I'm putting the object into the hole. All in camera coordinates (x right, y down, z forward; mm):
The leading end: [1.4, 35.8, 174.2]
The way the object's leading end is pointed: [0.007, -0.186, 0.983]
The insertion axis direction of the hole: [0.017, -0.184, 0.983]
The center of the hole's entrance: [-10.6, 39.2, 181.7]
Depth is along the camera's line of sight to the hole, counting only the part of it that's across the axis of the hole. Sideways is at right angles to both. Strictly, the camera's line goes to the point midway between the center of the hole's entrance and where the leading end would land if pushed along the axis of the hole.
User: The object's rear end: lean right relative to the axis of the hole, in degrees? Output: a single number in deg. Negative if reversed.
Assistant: 1

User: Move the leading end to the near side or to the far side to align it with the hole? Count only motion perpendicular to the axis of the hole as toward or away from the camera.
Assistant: far side

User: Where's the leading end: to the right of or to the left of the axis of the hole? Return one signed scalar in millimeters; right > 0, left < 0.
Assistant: 11
